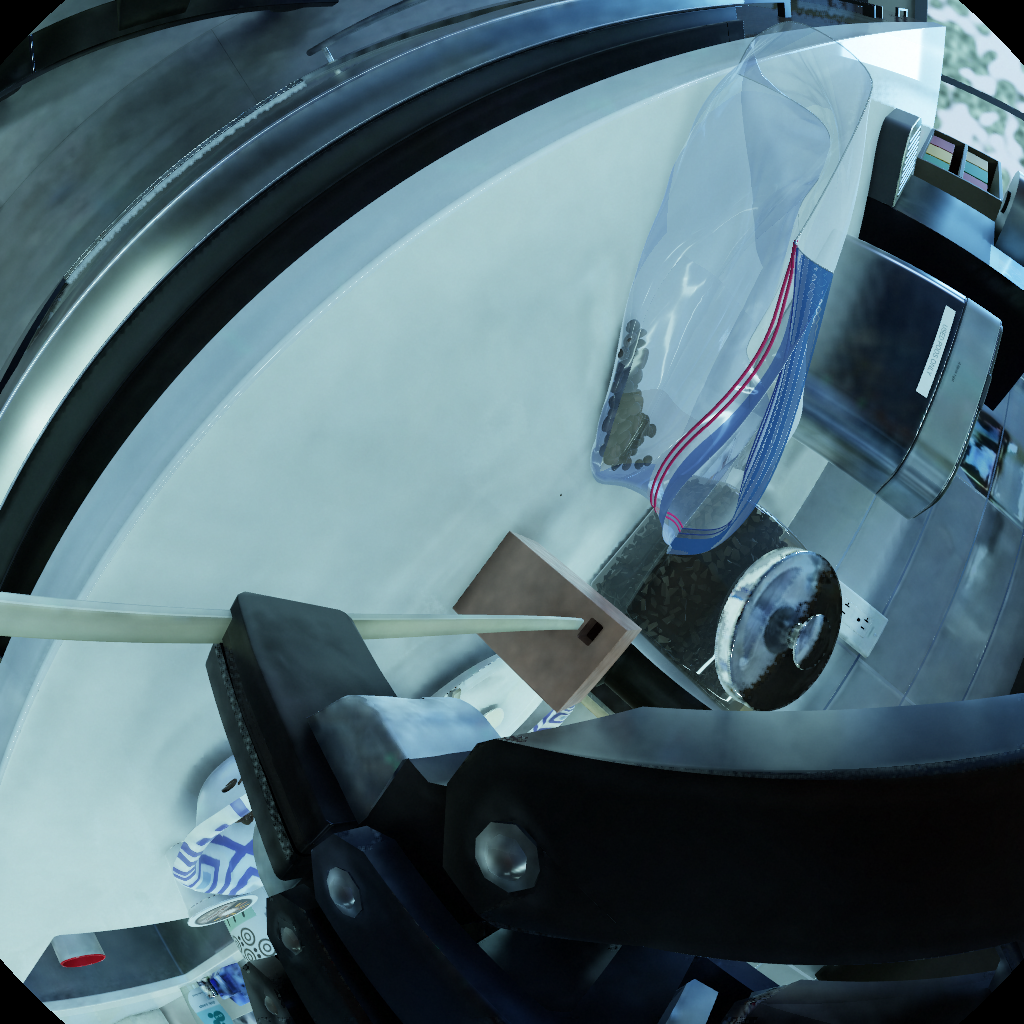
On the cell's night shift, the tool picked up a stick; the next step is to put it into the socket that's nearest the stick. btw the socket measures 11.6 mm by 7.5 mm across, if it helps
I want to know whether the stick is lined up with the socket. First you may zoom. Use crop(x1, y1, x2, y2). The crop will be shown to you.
crop(530, 560, 630, 660)
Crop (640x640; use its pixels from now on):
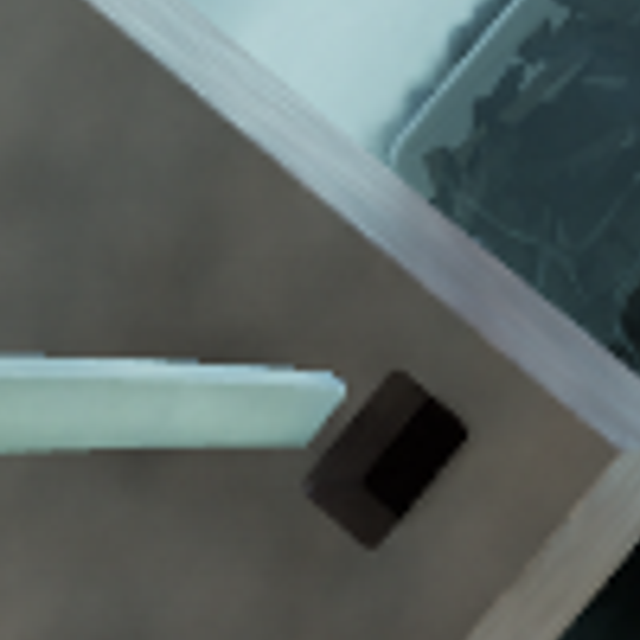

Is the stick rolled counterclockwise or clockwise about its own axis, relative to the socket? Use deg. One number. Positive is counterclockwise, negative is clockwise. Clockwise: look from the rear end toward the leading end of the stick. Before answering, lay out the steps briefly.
Across its leading end, its midline runs from (295, 438) to (339, 379)
Matched to the socket, that would run from (294, 437) to (340, 380)
So it's rolled about 2° counterclockwise
Final answer: +2

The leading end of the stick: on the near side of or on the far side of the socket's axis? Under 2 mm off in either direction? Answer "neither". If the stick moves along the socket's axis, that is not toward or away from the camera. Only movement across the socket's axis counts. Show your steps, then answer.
Leading end at (317, 408), socket at (384, 459)
Gap along the axis ≈ 4.1 mm
Pushed straight in, it lands at (335, 408)
Its miss has a component of 47.9 px to the far side
Scale that way ≈ 13.34 px/mm
Offset = 47.9 / 13.34 = 3.6 mm
Final answer: Far side
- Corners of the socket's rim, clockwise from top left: (396, 364), (473, 430), (372, 554), (296, 487)
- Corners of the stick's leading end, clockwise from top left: (328, 370), (349, 387), (306, 446), (285, 430)
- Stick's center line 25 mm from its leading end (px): (196, 421)
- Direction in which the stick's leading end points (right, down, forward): [0.44, 0.19, 0.88]
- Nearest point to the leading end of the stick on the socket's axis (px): (367, 460)
